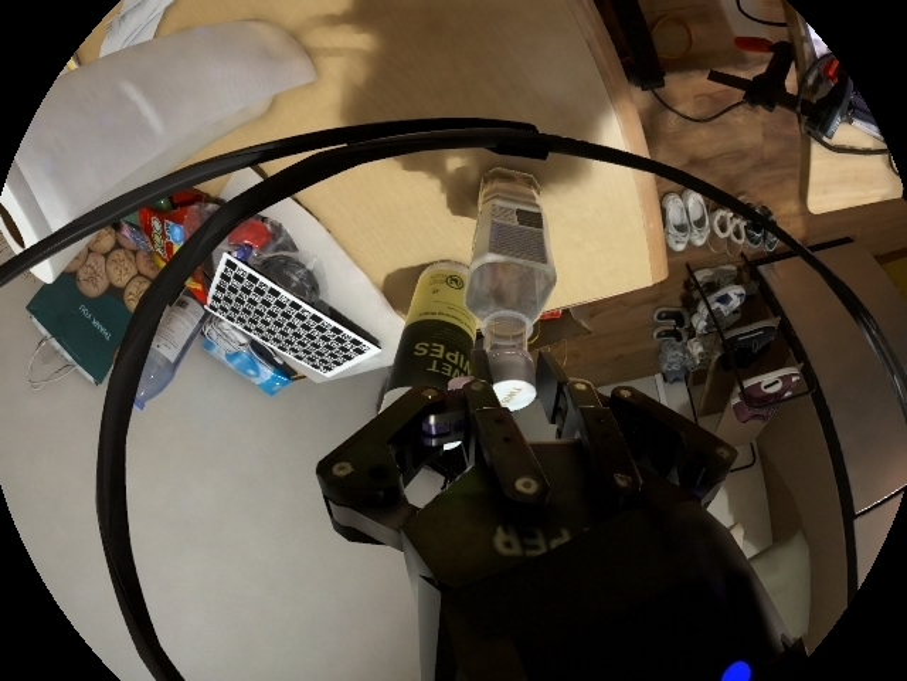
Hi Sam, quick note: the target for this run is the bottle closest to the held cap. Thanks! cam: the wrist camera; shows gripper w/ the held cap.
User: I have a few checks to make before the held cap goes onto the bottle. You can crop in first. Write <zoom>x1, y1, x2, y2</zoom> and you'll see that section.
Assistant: <zoom>430, 310, 580, 460</zoom>
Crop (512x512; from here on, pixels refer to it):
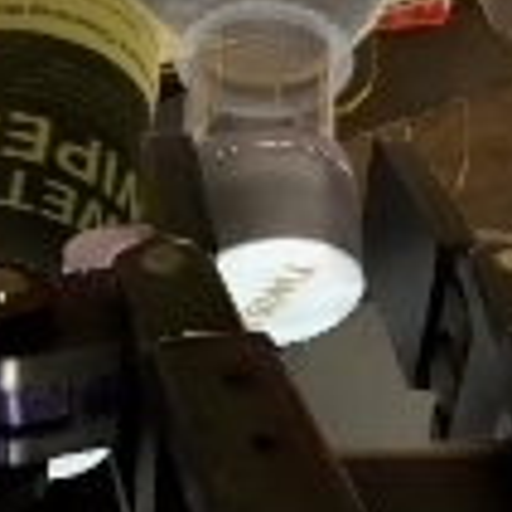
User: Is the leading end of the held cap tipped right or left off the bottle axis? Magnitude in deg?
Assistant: 9 deg left
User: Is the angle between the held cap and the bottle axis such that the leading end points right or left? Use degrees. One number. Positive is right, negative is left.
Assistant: -9
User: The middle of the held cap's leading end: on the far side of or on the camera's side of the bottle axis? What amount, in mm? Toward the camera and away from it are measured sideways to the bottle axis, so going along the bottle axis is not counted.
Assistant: 0.3 mm to the camera's side
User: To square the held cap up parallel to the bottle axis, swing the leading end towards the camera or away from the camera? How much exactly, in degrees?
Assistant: 5 deg towards
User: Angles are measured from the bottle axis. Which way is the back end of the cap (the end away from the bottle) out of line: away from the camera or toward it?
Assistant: Toward it
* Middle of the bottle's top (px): (259, 153)
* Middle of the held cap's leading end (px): (258, 189)
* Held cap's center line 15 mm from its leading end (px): (268, 262)
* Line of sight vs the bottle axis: 53 deg
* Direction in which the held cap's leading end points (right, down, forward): [-0.01, -0.71, 0.70]
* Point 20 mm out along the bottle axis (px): (254, 253)
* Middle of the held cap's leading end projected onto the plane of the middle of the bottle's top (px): (260, 152)
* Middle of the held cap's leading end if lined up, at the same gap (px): (257, 190)
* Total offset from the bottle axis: 0.3 mm
